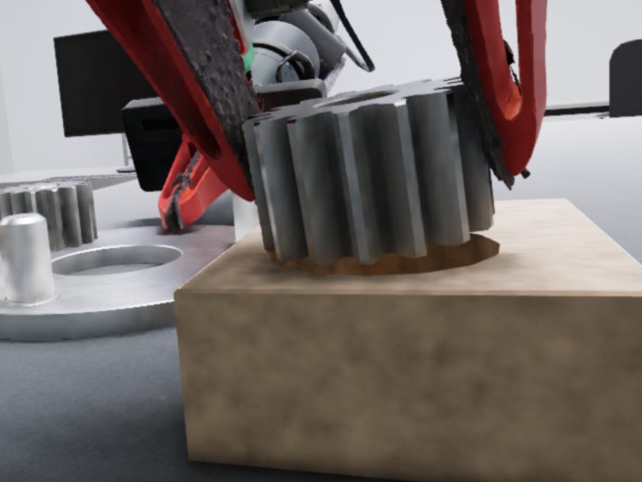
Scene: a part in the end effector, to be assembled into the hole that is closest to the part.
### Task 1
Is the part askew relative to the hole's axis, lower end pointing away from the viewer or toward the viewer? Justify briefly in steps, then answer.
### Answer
If it were straight, the part would be seen about 79° from end-on
It's seen about 75° from end-on
Its back end leans 79 - 75 = 4° toward the viewer, so its lower end points away from the viewer
Answer: away
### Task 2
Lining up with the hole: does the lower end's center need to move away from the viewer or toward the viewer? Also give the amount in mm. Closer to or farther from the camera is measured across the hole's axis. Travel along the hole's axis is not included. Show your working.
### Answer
Lower end at (375, 230), hole at (377, 247)
Gap along the axis ≈ 3.9 mm
Pushed straight in, it lands at (376, 250)
Its miss has a component of 2.5 px toward the viewer
Scale that way ≈ 1.1 px/mm
Offset = 2.5 / 1.1 = 2.3 mm
Answer: 2.3 mm away
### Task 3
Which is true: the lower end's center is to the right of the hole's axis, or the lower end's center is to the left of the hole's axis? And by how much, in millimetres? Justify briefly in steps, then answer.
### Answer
Lower end at (375, 230), hole at (377, 247)
Gap along the axis ≈ 3.9 mm
Pushed straight in, it lands at (376, 250)
Its miss has a component of 1.6 px to the left
Scale that way ≈ 5.38 px/mm
Offset = 1.6 / 5.38 = 0.3 mm
Answer: 0.3 mm left
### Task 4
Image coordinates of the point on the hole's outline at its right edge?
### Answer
(499, 243)
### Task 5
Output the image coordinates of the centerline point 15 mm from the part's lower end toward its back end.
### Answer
(363, 153)
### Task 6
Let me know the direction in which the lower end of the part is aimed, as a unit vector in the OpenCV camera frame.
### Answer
[0.20, 0.96, 0.21]
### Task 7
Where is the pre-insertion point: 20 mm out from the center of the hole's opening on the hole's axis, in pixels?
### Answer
(372, 144)
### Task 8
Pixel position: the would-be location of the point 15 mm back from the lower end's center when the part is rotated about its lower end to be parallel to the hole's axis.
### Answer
(371, 151)
